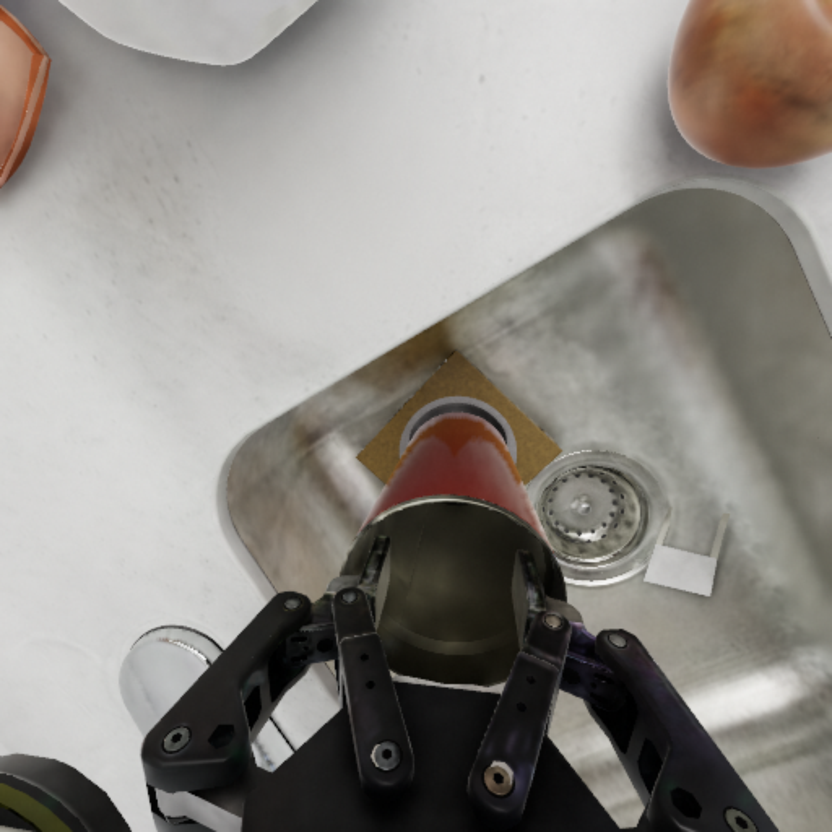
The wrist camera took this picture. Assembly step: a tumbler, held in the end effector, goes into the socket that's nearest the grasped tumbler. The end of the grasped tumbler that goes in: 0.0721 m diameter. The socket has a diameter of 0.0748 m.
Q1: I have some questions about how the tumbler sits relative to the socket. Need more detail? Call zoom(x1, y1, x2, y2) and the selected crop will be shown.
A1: zoom(330, 300, 650, 620)
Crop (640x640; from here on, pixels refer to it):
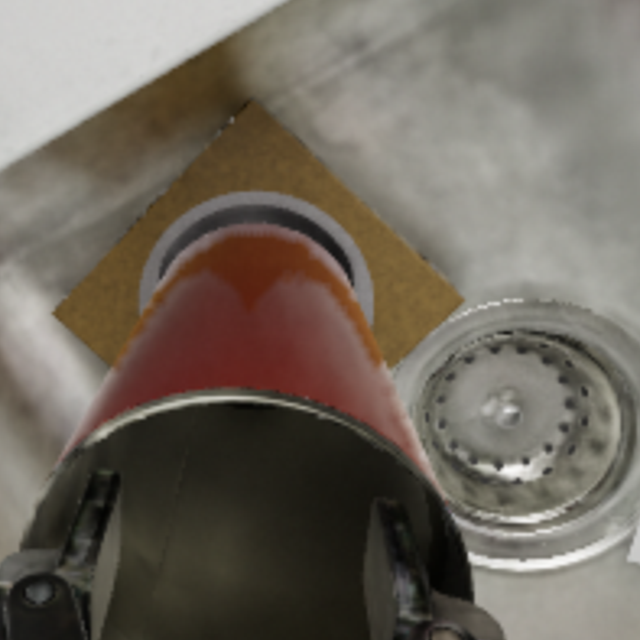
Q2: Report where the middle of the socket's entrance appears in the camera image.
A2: (254, 306)
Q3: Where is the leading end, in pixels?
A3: (254, 318)
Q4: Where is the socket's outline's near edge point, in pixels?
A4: (256, 204)
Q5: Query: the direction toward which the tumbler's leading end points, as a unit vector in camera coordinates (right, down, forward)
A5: [0.11, -0.29, 0.95]
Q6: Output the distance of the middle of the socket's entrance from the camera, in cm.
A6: 31.7 cm
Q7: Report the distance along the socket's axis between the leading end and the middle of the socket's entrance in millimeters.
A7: Hard to tell from this far: about 0 to 17 mm. A closer look would settle it.
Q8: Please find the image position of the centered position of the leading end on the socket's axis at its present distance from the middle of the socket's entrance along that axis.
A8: (254, 317)
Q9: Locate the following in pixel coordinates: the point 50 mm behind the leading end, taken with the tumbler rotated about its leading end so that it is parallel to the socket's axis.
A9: (253, 371)
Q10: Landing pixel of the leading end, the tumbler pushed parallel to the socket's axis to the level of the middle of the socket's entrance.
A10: (255, 307)
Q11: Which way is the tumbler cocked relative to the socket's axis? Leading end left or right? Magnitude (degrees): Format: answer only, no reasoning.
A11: right, 0.8°
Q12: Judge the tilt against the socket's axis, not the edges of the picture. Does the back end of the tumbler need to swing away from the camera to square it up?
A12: No
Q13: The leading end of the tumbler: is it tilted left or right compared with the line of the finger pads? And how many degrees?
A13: right, 0.1°
